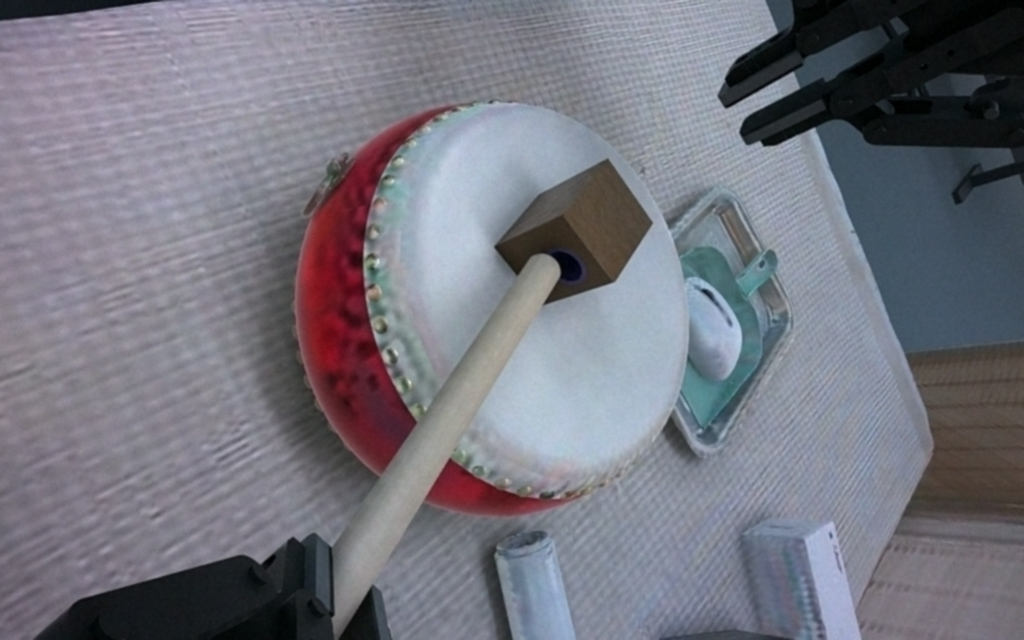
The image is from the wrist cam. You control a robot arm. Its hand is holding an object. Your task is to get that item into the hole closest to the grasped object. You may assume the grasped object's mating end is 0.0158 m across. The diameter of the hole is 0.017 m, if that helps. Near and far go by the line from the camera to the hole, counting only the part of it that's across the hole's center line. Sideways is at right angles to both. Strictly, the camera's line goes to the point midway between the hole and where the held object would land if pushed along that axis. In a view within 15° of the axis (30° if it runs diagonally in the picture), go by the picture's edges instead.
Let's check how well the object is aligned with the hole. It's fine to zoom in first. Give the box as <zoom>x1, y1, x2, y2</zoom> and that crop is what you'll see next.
<zoom>450, 230, 590, 370</zoom>
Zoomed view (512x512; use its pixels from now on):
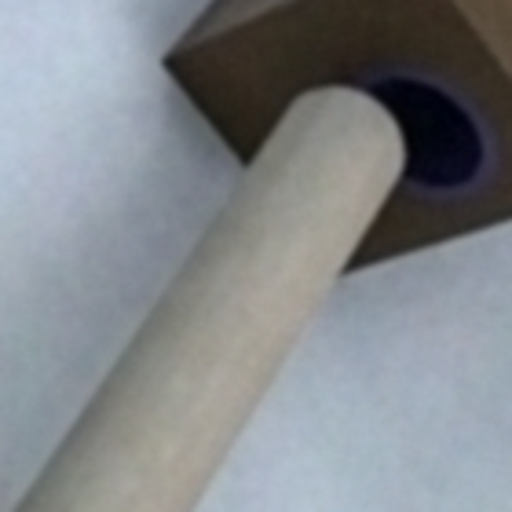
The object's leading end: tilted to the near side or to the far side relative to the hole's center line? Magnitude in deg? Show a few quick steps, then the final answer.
If it were straight, the object would be seen about 50° from end-on
It's seen about 43° from end-on
Its rear end leans 50 - 43 = 7° to the near side, so its leading end points to the far side
Answer: 7° to the far side
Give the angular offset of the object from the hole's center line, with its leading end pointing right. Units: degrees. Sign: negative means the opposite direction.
-3
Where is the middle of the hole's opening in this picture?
(420, 133)
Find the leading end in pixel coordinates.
(350, 132)
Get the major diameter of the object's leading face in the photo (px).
123
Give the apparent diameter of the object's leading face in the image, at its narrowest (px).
90
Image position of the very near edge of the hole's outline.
(449, 96)
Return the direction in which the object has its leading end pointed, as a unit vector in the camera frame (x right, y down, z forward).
[0.41, -0.63, 0.66]
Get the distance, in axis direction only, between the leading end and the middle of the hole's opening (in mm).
5.1
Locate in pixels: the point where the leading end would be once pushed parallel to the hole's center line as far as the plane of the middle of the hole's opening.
(368, 107)
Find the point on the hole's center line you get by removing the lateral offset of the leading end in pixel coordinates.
(401, 159)
